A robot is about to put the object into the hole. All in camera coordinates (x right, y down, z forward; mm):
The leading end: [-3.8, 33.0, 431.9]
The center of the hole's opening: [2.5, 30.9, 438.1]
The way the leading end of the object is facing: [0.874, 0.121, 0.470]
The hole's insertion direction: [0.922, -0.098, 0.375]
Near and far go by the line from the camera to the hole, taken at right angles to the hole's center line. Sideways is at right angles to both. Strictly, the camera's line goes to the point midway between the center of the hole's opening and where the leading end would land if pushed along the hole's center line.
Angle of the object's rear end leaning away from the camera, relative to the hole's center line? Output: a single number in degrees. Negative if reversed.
-8
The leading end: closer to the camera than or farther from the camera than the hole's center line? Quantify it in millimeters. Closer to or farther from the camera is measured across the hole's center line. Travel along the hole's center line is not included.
3 mm closer
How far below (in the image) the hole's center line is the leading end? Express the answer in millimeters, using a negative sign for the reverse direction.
2
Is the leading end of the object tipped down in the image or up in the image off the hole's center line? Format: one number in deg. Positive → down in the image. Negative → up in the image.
12
